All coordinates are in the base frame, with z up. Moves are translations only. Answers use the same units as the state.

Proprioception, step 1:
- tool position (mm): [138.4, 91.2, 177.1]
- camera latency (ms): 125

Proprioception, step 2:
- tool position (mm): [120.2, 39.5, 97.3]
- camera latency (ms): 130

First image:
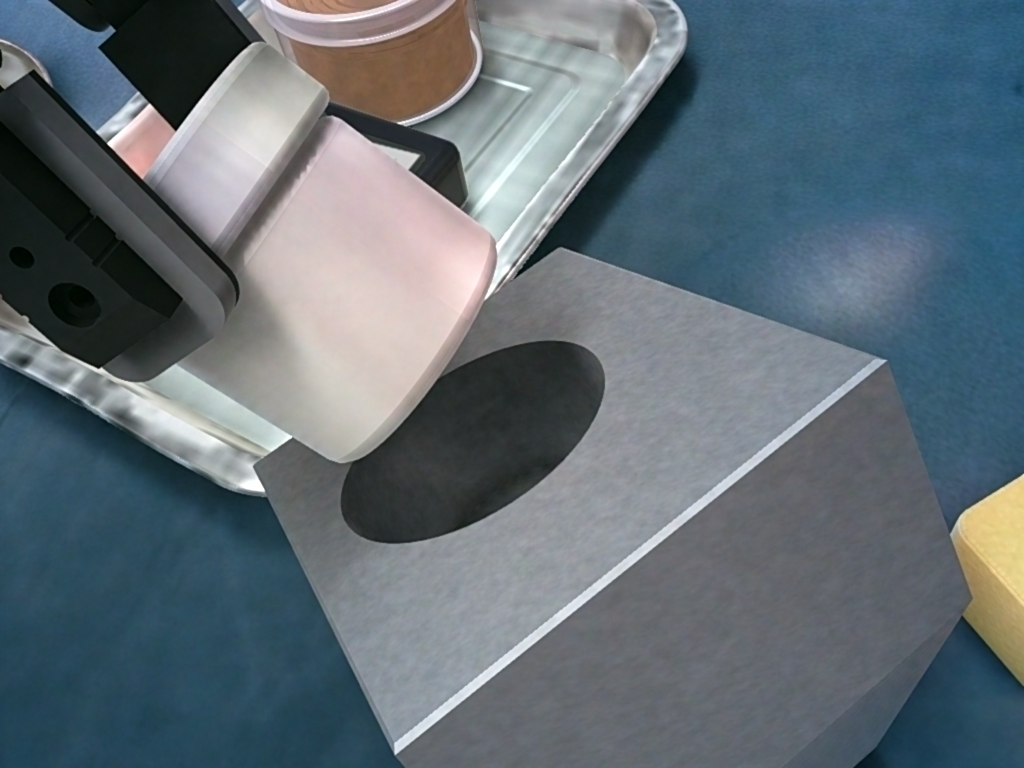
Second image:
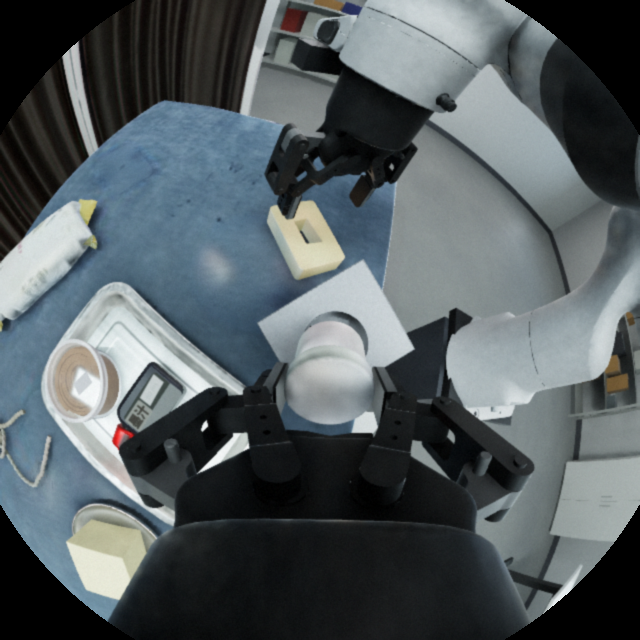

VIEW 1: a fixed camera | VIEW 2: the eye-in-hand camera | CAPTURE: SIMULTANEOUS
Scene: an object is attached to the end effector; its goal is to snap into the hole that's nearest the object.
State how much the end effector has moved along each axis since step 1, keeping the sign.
[-18.2, -51.7, -79.8]
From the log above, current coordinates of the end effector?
[120.2, 39.5, 97.3]
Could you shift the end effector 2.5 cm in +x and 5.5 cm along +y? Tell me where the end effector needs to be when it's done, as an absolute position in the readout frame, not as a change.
[145.2, 94.5, 97.3]
